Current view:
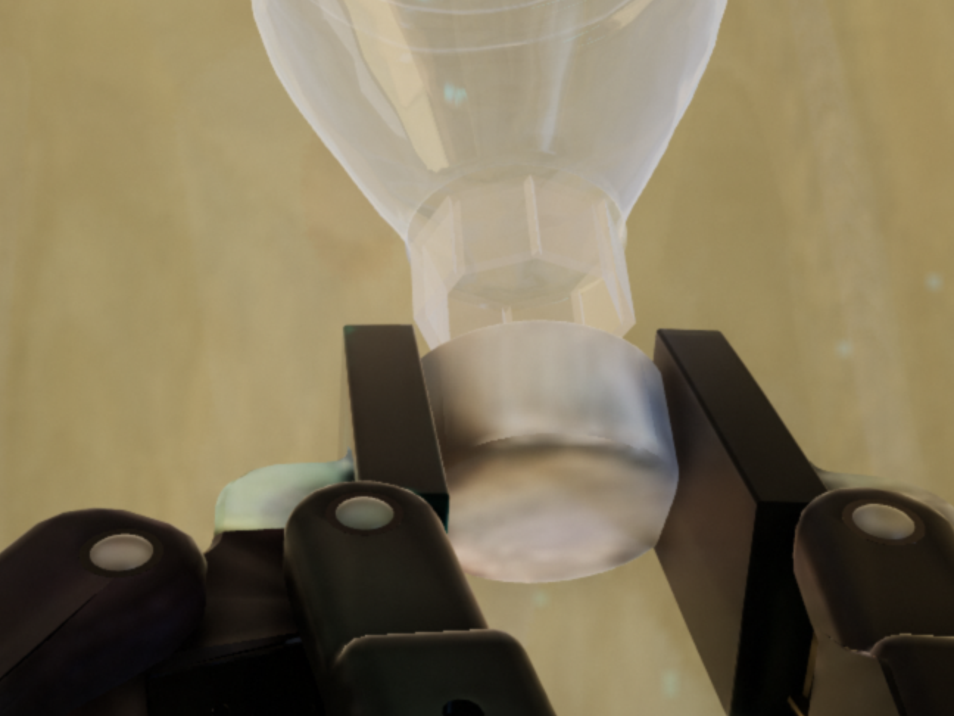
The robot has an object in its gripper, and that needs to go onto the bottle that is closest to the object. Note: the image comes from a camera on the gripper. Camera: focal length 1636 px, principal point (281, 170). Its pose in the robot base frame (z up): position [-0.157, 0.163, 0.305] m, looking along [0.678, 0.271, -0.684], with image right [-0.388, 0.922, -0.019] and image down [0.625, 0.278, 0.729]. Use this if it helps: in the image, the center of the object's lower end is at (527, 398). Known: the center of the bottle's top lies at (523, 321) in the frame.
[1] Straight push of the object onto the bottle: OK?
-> Not yet. Move the object 4.4 mm closer to the camera. Then push it straight on.

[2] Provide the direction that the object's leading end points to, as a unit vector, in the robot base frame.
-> [0.01, -0.01, -1.00]

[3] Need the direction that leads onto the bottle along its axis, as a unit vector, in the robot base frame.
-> [0.00, 0.00, -1.00]

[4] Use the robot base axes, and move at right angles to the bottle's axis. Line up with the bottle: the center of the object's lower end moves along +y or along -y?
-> -y

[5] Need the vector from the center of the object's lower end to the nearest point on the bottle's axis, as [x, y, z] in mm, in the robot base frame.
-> [-3.9, -2.0, 0.0]

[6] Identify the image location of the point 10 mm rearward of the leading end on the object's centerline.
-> (537, 480)

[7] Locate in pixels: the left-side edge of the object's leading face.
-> (391, 410)

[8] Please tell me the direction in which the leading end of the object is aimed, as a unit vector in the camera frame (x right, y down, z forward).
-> [0.01, -0.73, 0.69]

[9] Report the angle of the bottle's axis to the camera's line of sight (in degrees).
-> 52.4°

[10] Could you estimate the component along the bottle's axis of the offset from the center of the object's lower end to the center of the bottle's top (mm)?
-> 6.7 mm

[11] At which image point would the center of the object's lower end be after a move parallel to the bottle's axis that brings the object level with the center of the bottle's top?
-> (522, 346)
